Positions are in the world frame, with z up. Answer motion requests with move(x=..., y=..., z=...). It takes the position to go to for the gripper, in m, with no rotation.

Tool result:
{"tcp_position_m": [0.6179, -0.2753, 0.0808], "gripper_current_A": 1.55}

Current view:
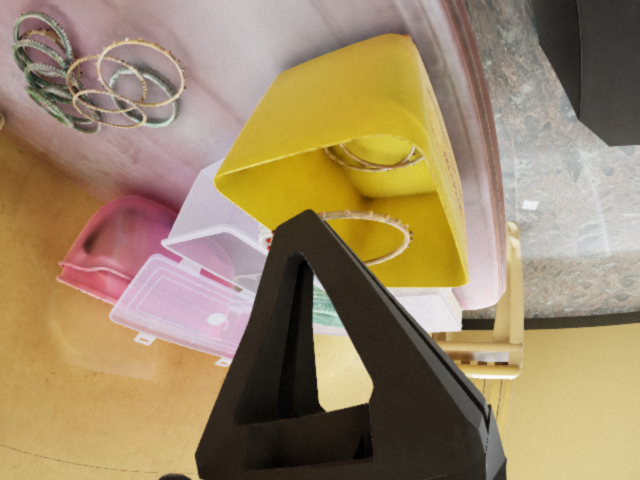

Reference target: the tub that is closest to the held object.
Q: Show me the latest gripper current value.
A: 1.55 A

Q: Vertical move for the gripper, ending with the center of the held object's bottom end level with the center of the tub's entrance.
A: move(x=0.6179, y=-0.2753, z=0.0729)
